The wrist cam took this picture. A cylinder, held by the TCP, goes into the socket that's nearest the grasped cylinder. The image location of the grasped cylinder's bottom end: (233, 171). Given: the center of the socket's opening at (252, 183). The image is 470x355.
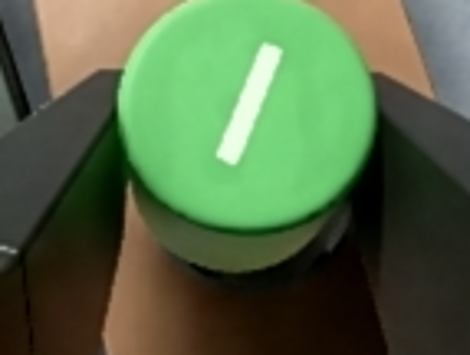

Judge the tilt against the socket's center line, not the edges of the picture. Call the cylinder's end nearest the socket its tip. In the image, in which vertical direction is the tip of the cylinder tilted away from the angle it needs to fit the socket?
Down
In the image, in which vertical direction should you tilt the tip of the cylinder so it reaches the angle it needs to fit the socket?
Up
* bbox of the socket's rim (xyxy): [148, 85, 354, 285]
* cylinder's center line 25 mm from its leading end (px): (247, 112)
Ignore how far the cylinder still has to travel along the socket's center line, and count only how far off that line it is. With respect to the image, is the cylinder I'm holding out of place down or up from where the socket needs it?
up
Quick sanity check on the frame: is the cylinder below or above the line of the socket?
Above
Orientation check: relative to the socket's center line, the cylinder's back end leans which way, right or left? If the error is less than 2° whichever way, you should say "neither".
neither
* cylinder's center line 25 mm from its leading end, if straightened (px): (246, 123)
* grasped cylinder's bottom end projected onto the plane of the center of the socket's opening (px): (232, 176)
